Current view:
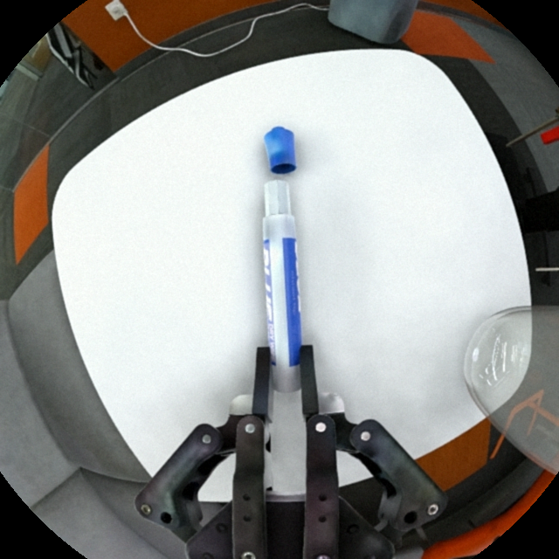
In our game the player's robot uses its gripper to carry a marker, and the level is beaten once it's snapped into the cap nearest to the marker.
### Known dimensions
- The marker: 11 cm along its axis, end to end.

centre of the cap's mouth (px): (283,168)
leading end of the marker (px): (276,184)
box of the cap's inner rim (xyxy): [271, 163, 295, 173]
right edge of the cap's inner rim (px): (295,167)
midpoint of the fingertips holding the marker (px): (286,355)
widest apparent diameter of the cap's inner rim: 24 px
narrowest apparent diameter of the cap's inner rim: 10 px
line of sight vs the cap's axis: 64.6°
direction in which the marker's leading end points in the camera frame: [-0.05, -1.00, -0.03]
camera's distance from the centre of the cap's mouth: 14.2 cm
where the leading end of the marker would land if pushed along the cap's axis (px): (274,162)
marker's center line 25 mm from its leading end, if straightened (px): (281,229)

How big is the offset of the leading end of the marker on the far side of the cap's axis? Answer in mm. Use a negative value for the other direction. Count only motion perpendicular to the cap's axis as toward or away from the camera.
-9.5

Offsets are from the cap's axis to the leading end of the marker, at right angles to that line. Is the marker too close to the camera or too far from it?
Too close

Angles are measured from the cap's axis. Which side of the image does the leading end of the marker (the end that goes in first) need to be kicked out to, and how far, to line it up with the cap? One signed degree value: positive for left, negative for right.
3.2°

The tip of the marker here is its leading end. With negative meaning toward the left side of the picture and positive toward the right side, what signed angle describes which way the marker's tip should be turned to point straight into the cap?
-3.2°
